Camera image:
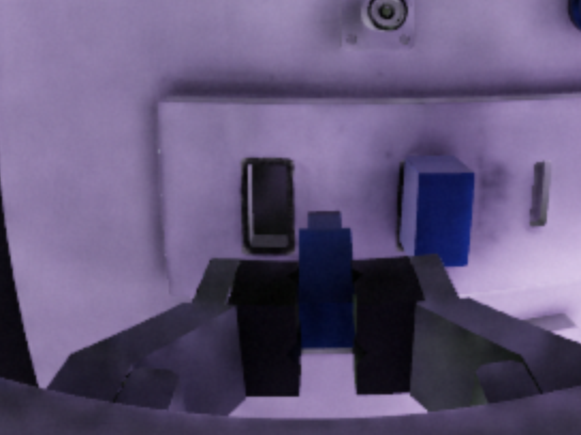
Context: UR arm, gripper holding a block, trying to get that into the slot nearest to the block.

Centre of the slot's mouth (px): (267, 207)
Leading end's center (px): (326, 250)
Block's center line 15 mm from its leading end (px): (327, 290)
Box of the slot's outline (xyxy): [246, 164, 287, 248]
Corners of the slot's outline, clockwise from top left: (246, 164), (287, 164), (287, 248), (249, 248)
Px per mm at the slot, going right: 4.4
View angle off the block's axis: 29°
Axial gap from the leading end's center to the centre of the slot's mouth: 16 mm
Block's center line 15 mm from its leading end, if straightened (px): (329, 284)
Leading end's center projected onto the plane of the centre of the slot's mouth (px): (323, 221)

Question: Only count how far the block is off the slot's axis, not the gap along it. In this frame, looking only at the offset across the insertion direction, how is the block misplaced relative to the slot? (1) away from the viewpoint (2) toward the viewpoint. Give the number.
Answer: 1

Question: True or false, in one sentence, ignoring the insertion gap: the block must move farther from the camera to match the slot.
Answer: False, it must not move farther from the camera.

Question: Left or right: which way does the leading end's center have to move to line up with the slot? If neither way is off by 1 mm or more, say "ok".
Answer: Left

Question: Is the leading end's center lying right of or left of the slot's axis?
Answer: Right

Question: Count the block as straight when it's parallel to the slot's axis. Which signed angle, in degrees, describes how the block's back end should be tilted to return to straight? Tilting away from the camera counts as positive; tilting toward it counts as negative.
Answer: -5°

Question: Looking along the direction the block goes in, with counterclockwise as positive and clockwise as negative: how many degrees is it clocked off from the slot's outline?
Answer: 3°

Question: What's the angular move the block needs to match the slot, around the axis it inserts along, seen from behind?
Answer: 3 degrees clockwise
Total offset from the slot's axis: 13 mm
